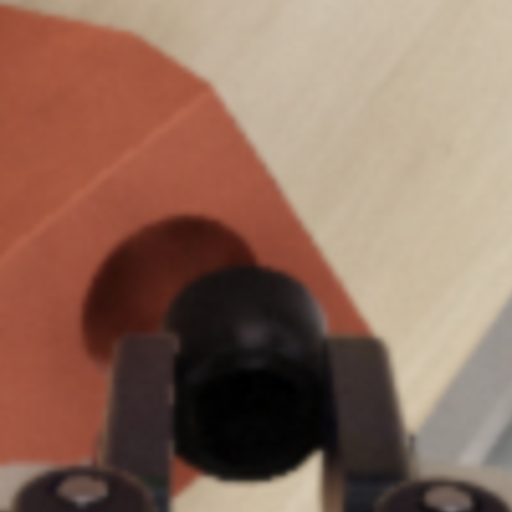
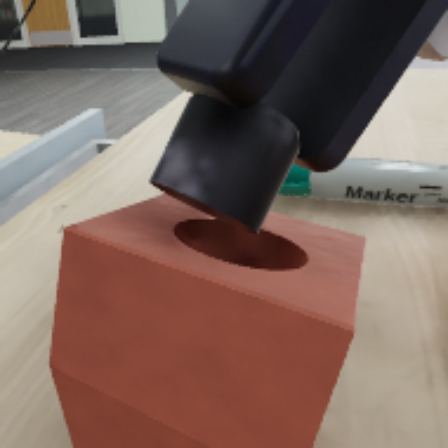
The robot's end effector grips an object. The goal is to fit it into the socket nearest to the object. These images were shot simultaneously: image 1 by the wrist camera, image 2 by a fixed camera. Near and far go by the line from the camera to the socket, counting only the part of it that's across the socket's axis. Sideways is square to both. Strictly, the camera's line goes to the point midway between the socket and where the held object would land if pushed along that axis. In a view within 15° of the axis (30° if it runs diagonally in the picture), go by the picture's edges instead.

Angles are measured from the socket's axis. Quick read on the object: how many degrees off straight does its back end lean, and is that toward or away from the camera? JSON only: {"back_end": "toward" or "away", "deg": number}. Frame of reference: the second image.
{"back_end": "away", "deg": 19}
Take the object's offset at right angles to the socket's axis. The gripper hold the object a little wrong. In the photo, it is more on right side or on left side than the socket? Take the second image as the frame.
Left side
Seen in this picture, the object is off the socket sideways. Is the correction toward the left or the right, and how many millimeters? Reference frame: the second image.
Toward the right, 7.4 mm
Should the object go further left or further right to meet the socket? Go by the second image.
right
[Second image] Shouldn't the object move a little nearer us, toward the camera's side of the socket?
No
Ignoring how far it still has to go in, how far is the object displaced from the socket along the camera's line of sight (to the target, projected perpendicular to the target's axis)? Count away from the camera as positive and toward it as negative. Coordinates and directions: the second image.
-2.2 mm
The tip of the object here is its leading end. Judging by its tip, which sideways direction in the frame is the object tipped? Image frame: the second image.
Left
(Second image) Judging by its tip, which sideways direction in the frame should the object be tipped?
Right
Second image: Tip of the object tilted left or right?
Left
